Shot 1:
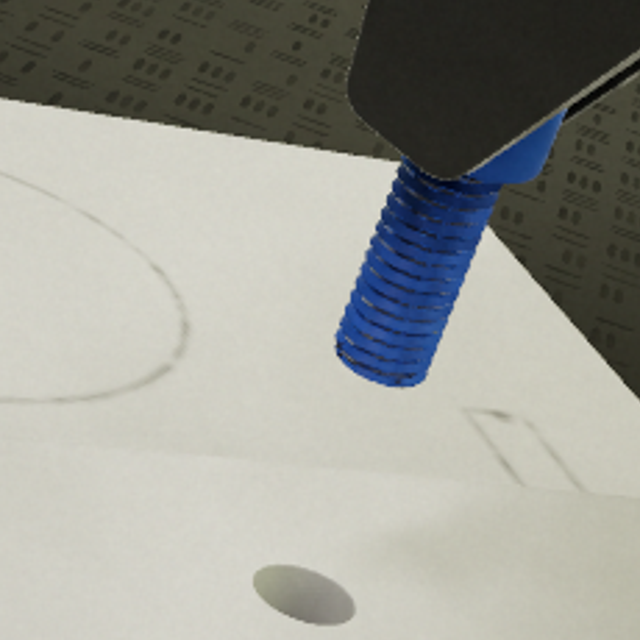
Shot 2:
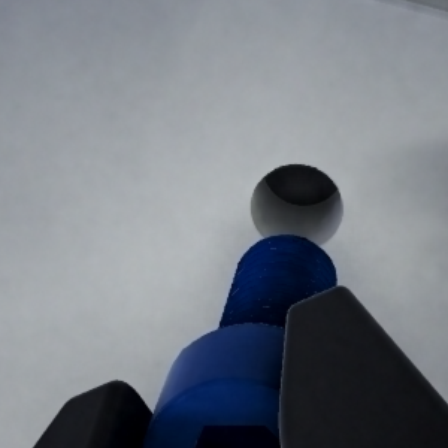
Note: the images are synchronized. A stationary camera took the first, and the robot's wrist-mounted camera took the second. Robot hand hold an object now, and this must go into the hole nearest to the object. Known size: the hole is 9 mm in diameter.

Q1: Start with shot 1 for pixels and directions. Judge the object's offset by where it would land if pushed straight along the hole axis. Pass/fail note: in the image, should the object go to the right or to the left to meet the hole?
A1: To the right

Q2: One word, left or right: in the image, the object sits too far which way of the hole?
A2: left

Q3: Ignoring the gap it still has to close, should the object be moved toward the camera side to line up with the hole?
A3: Yes

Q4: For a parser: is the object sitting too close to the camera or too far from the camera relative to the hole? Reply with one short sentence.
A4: It is too far from the camera.

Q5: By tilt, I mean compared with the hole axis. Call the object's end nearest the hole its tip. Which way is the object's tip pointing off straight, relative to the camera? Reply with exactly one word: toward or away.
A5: away
